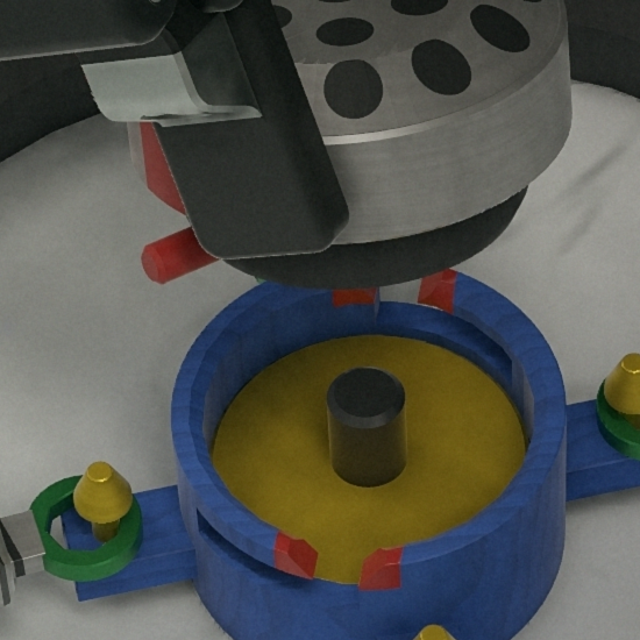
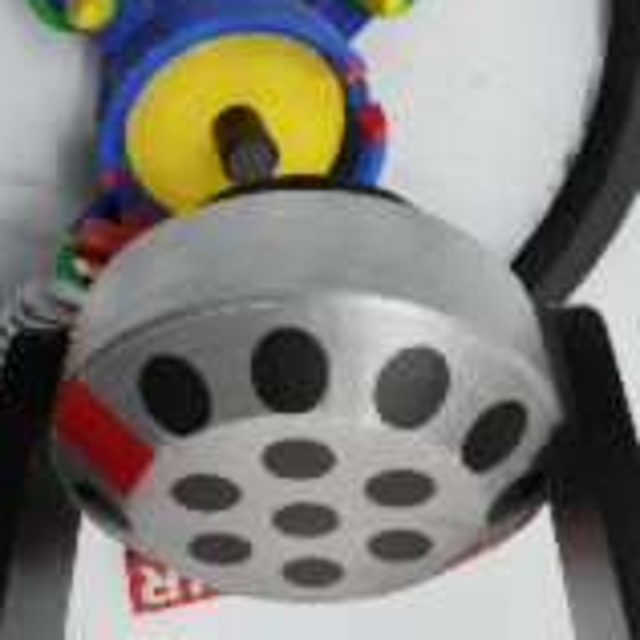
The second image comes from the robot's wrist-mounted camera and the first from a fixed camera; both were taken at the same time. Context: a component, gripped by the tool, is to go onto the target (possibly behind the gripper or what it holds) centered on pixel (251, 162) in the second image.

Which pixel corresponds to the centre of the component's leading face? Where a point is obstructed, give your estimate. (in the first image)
[357, 203]
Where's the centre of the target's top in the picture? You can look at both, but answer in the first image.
[366, 392]
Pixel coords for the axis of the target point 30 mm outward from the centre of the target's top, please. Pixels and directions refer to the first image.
[359, 265]
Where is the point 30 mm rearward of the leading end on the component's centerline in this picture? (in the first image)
[340, 20]
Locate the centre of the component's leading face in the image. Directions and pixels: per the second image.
[305, 291]
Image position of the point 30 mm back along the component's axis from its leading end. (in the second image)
[305, 479]
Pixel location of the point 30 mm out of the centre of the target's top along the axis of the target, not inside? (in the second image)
[285, 243]
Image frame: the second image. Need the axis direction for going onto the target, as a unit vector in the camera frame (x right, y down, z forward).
[-0.22, -0.40, 0.89]
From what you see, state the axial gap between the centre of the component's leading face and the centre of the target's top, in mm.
43.8 mm
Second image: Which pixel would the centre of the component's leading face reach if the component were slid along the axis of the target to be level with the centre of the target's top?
[251, 162]
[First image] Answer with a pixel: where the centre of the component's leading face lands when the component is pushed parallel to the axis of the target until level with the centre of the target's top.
[367, 392]
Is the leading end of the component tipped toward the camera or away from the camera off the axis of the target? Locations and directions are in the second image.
Toward
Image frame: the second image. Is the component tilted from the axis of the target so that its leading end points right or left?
Right
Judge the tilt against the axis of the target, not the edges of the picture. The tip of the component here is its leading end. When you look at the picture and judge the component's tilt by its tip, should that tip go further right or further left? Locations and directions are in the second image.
The tip should go further left.
